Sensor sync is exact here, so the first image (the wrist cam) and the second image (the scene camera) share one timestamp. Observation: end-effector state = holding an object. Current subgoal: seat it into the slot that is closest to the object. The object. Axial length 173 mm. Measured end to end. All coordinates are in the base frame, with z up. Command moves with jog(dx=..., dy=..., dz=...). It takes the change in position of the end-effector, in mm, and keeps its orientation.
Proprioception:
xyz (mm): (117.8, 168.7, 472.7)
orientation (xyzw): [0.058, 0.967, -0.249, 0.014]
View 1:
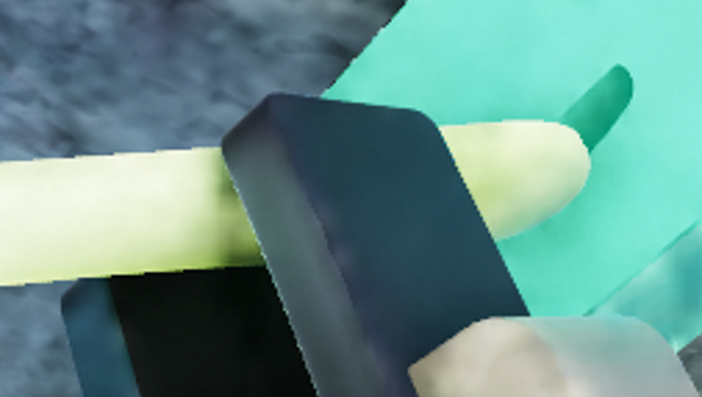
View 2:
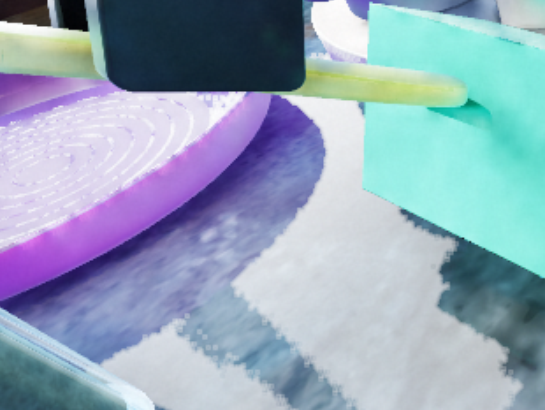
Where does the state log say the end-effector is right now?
(117.8, 168.7, 472.7)
